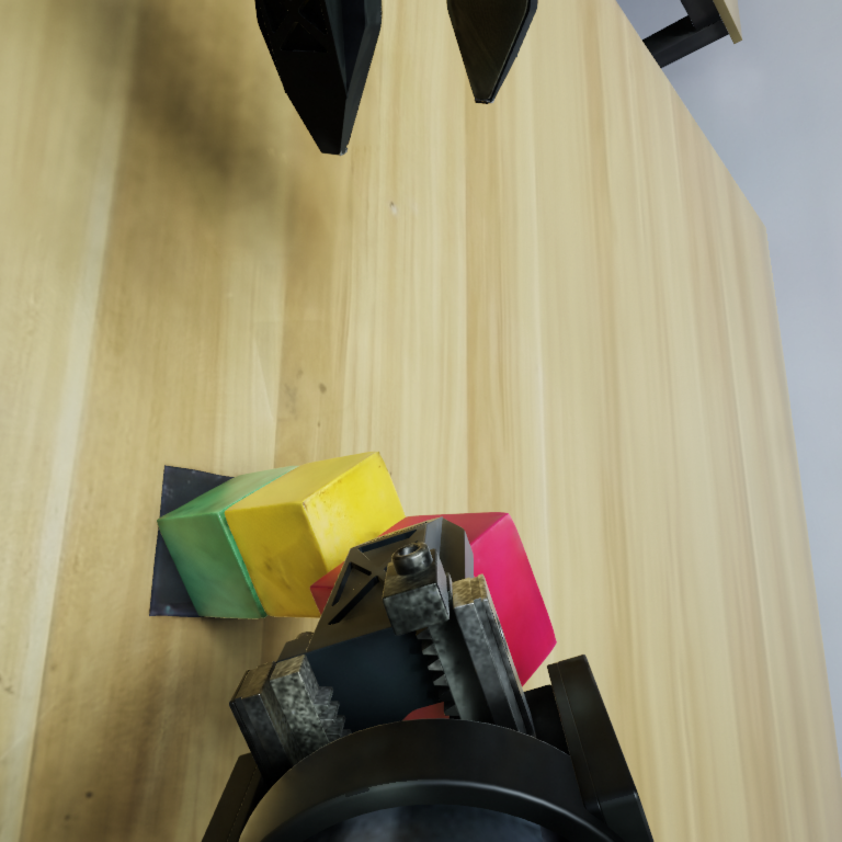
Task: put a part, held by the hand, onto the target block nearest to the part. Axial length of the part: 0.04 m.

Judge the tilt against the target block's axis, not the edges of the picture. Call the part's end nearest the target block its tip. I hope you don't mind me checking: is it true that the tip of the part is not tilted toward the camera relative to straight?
Yes
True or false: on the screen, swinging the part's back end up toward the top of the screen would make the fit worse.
False
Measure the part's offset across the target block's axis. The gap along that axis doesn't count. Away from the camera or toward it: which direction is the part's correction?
Away from the camera.
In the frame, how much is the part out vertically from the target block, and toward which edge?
22.9 mm, toward the bottom edge
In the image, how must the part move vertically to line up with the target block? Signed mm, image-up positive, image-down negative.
+22.9 mm
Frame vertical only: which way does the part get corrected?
Toward the top
